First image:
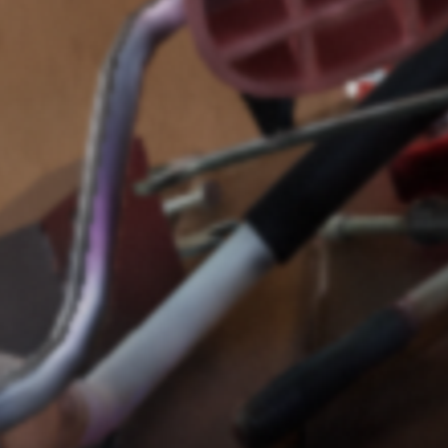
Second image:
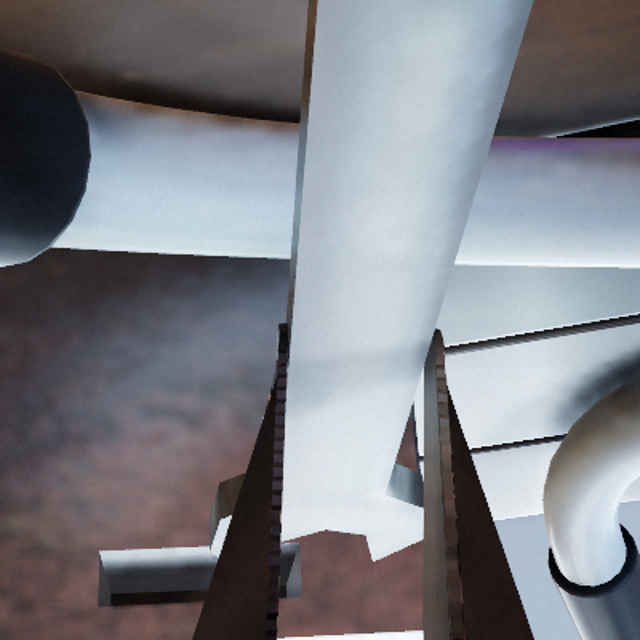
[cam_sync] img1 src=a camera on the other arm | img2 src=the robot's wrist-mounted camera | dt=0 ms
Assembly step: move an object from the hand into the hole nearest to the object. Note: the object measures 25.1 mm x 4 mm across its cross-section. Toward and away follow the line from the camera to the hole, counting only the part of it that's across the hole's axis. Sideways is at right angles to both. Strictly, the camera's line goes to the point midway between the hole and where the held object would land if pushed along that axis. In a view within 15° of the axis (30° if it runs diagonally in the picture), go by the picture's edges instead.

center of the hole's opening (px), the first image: [90, 208]
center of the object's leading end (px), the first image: [141, 182]
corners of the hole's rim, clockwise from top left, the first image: [69, 213], [104, 183], [111, 203], [76, 234]
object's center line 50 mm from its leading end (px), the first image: [260, 147]
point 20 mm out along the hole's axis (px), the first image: [133, 191]
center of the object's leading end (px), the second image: [315, 549]
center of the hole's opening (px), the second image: [200, 574]
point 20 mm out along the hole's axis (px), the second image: [201, 539]
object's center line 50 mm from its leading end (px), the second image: [352, 377]
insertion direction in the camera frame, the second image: [-0.10, 0.50, 0.86]
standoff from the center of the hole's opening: 33.1 mm
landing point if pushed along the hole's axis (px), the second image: [295, 604]
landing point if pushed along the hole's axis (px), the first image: [69, 210]
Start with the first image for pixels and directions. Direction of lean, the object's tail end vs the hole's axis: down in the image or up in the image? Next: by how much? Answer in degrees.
down, 3.0°
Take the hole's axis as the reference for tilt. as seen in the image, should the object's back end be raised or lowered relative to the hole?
it should be raised.
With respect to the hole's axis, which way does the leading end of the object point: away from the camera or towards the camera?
towards
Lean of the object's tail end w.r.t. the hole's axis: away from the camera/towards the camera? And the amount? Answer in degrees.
away, 1.7°
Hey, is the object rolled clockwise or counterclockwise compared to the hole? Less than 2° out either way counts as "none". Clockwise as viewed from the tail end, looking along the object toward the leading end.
none
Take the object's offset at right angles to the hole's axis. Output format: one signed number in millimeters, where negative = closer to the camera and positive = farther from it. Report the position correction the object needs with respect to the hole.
14.2
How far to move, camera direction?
14.2 mm away from the camera.
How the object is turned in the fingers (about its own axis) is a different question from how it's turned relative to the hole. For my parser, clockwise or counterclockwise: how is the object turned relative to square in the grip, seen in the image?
counterclockwise
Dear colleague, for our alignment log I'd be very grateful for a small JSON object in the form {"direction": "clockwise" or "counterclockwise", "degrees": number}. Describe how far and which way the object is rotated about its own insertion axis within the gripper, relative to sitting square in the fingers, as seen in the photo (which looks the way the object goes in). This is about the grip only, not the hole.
{"direction": "counterclockwise", "degrees": 5.4}
